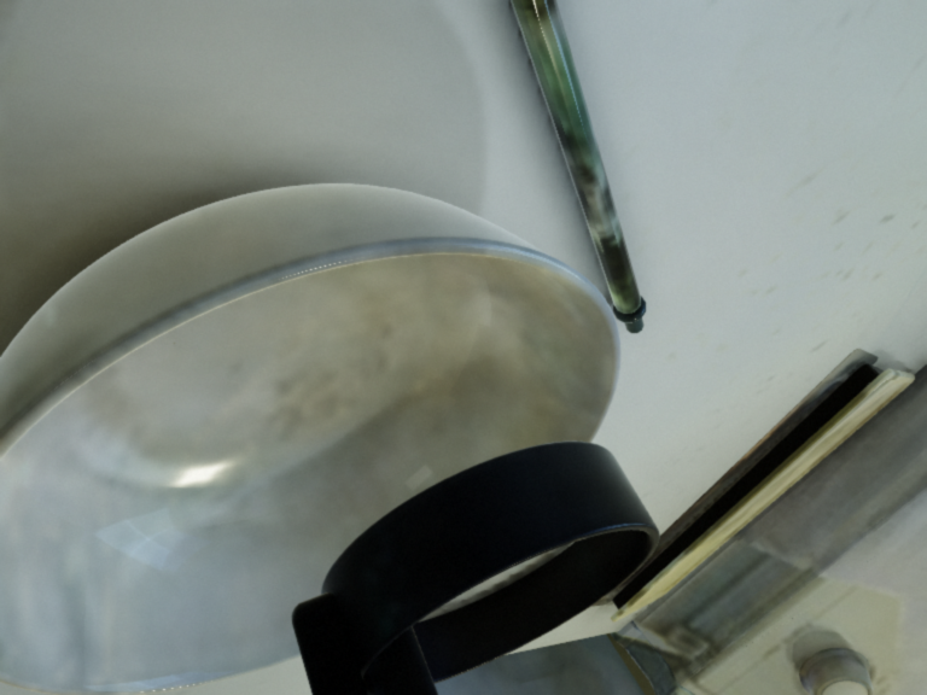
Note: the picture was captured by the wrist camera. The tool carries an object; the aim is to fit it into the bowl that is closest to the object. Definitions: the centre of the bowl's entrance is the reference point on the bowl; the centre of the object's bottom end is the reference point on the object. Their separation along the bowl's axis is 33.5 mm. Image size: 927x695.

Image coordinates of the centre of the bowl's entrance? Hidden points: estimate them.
(327, 508)

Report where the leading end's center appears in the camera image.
(472, 531)

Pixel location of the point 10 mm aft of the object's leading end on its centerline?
(500, 589)

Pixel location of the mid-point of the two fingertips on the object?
(342, 610)

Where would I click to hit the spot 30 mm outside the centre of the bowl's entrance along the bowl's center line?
(388, 636)

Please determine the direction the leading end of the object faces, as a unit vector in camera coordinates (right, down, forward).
[-0.42, -0.76, 0.50]

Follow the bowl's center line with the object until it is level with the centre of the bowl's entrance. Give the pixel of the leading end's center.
(383, 380)

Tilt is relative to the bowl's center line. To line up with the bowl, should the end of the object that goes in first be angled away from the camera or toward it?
away

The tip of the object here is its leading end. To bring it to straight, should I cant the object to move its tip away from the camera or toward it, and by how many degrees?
Tip away from the camera, 5°

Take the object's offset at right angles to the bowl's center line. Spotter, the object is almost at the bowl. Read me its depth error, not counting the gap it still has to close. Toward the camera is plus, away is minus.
+31.5 mm

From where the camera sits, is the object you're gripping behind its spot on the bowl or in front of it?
In front

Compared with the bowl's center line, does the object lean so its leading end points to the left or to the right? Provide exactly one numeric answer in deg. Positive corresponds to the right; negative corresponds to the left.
4

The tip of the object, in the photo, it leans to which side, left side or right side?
right
